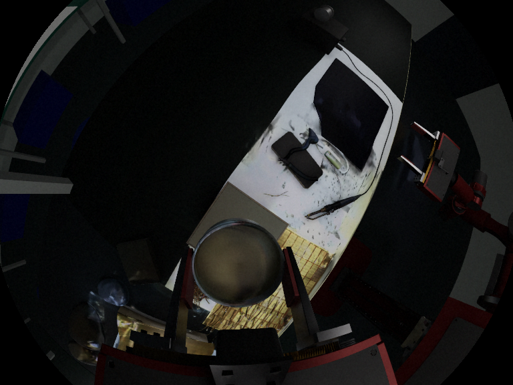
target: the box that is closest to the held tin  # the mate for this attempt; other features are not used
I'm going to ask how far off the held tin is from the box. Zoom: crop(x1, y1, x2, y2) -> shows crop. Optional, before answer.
crop(150, 110, 360, 320)
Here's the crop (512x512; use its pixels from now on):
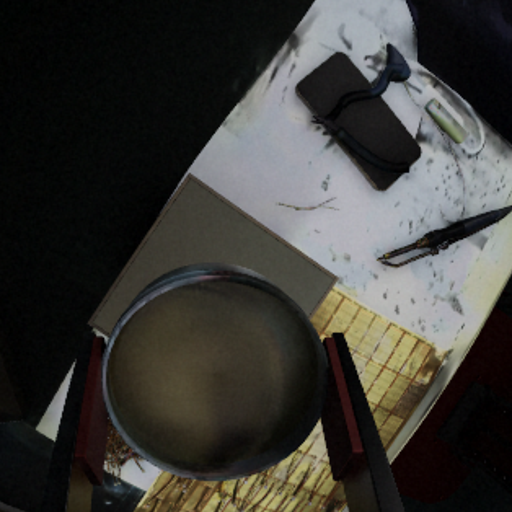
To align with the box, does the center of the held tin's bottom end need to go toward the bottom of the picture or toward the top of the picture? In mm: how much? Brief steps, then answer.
Leading end at (212, 357), box at (214, 303)
Gap along the axis ≈ 162.0 mm
Pushed straight on, it lands at (202, 280)
Its miss has a component of 22.4 px toward the top of the picture
Scale that way ≈ 1.36 px/mm
Offset = 22.4 / 1.36 = 16.5 mm
Answer: down, 16.5 mm
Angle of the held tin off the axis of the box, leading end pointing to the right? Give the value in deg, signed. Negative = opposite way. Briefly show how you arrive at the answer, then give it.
Leading end at (212, 357)
20 mm back along its center line: (214, 378)
If it were straight, that would be at (215, 377)
The difference has a component of 0.9 px to the left
At about 3.15 px/mm, that's 0.9 / 3.15 = 0.3 mm
Its rear end leans asin(0.3 / 20) = 1° that way, so its leading end points to the right
Answer: 1
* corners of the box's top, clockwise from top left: (189, 171), (340, 278), (239, 418), (86, 323)
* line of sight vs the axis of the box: 13°
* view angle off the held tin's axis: 20°
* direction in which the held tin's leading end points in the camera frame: [-0.13, 0.00, 0.99]
